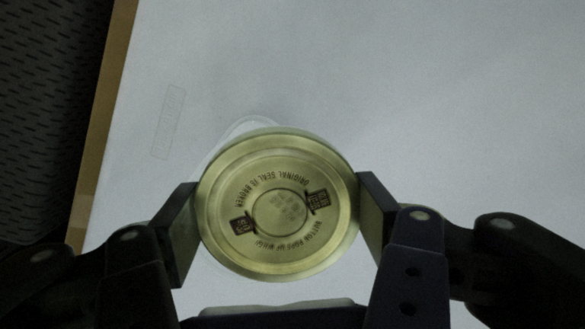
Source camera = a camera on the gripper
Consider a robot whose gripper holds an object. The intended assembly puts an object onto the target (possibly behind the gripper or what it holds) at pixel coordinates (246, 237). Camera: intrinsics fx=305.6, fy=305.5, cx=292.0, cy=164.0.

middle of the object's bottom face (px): [279, 202]

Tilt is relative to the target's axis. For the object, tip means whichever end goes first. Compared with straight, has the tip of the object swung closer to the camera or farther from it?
closer
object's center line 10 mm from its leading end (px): [279, 214]
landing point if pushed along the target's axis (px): [278, 181]

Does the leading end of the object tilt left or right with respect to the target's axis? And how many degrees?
0°

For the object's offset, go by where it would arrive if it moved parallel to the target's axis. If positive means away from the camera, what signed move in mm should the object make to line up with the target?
+32.3 mm

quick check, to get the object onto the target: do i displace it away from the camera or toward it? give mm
away from the camera, 32.3 mm
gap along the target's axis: 26.3 mm
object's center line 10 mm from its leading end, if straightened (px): [279, 212]
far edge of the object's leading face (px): [272, 266]

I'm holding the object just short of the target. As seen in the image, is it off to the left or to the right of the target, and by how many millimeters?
To the right, 13.9 mm

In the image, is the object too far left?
No
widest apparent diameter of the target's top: 109 px
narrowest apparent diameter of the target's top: 97 px
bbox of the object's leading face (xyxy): [199, 125, 357, 266]
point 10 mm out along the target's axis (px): [244, 247]
